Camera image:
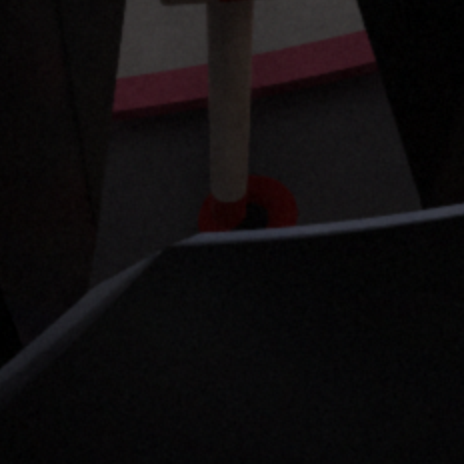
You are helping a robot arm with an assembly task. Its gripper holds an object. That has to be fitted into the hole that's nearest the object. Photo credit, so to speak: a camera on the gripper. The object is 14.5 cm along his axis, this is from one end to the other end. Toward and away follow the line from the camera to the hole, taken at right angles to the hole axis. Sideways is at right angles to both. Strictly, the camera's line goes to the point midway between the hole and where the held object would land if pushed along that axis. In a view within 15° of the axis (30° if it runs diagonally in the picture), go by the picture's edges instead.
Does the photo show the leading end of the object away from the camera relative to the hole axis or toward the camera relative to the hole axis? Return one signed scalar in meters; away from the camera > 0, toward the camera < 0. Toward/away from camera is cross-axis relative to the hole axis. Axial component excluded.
-0.002

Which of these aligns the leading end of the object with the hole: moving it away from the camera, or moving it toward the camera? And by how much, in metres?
away, 0.002 m

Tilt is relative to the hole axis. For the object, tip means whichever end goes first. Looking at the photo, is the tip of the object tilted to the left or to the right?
To the left.

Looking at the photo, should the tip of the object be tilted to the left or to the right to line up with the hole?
To the right.

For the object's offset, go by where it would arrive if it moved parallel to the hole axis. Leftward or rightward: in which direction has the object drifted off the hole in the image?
Leftward

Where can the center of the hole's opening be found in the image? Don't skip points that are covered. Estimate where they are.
[247, 216]

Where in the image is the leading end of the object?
[228, 220]

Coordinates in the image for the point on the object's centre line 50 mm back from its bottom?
[229, 106]

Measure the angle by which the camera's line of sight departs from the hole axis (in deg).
26°

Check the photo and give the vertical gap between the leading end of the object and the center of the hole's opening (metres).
0.007 m

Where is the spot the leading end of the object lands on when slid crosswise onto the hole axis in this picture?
[240, 205]

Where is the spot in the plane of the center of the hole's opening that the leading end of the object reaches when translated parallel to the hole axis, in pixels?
[235, 231]
